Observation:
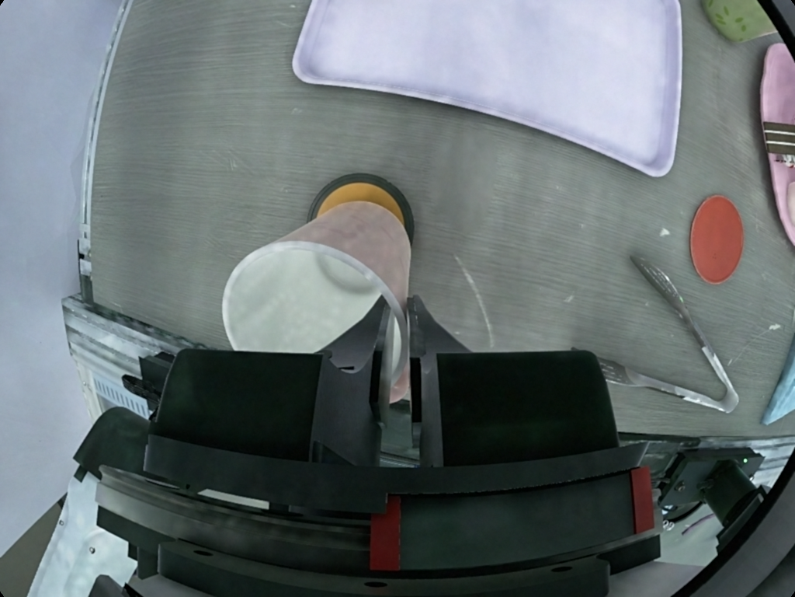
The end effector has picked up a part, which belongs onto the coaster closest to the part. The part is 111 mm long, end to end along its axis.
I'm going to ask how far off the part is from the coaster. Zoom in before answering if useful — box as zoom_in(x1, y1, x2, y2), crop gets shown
zoom_in(240, 90, 490, 340)
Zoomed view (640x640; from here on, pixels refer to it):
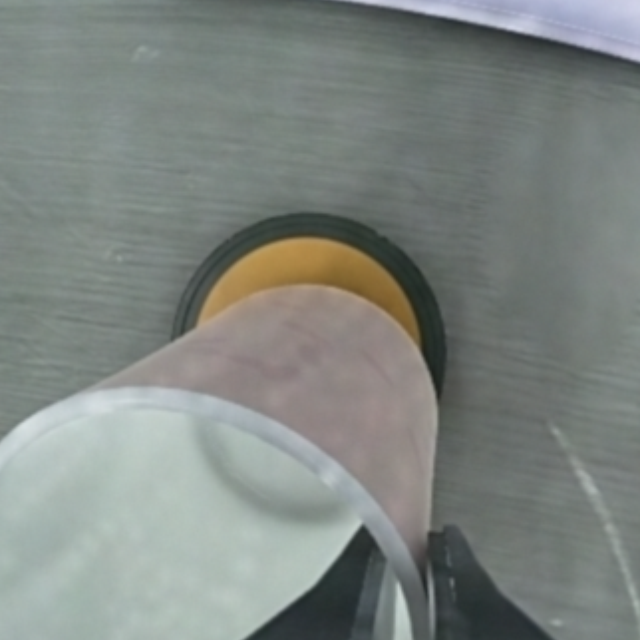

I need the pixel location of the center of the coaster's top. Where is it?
(303, 355)

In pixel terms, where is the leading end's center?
(311, 404)

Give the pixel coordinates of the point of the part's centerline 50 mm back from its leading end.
(265, 480)

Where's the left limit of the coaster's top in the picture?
(169, 357)

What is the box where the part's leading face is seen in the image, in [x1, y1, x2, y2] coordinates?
[196, 283, 434, 513]

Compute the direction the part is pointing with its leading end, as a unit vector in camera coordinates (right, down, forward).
[0.11, -0.47, 0.87]

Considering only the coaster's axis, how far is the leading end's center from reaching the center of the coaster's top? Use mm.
Can't tell exactly when looking along the axis: probably 7 to 34 mm. A look from the side would help.

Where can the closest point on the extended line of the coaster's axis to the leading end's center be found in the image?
(289, 359)

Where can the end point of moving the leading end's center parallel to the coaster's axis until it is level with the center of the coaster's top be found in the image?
(324, 397)

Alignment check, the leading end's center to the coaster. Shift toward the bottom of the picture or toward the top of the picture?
up

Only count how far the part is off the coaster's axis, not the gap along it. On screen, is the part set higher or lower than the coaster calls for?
lower

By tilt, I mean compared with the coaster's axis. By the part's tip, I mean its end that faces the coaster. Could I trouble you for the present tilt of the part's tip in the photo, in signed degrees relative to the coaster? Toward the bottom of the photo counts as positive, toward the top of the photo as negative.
-13°

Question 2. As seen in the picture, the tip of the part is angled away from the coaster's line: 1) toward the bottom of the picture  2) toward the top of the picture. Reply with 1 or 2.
2
